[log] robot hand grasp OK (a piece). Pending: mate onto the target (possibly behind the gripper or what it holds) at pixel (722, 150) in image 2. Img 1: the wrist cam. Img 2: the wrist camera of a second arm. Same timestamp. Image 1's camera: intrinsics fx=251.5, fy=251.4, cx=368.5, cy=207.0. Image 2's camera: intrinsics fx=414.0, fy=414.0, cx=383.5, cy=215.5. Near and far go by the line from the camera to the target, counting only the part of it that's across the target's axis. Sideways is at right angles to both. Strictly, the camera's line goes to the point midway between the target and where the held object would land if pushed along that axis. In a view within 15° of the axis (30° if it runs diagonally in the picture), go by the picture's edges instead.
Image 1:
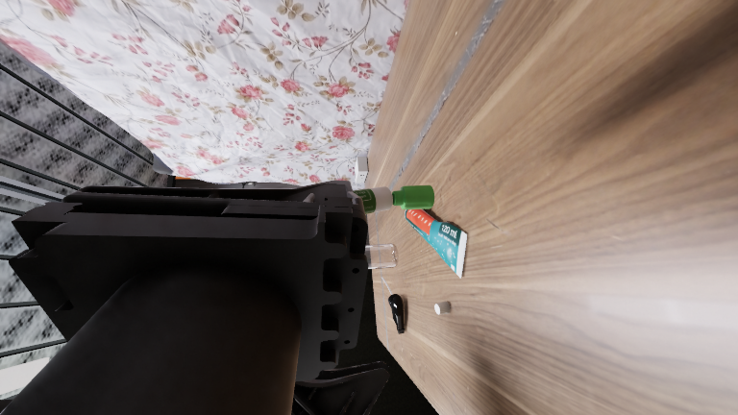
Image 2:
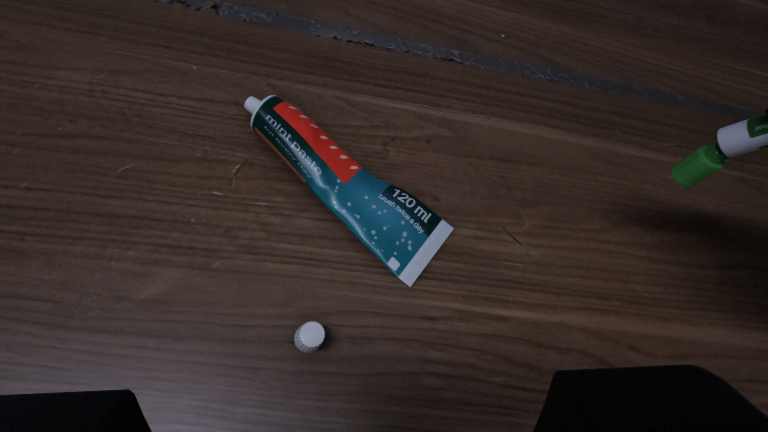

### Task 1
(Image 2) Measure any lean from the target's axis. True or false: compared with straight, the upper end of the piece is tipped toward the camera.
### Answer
False
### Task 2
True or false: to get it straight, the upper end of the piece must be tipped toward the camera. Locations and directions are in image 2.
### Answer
True
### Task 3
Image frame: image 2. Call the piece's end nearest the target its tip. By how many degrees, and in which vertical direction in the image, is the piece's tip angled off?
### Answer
20° up
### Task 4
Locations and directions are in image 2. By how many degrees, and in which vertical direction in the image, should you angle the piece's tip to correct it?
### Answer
20° down
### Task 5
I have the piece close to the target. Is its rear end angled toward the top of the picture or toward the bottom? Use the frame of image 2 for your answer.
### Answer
Bottom
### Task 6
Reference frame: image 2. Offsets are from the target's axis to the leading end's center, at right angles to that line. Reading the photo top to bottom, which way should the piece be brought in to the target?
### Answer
Toward the bottom
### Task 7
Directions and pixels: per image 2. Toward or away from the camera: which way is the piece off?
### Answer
Toward the camera
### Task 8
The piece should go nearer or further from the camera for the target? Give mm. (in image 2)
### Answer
Further, 1.4 mm.
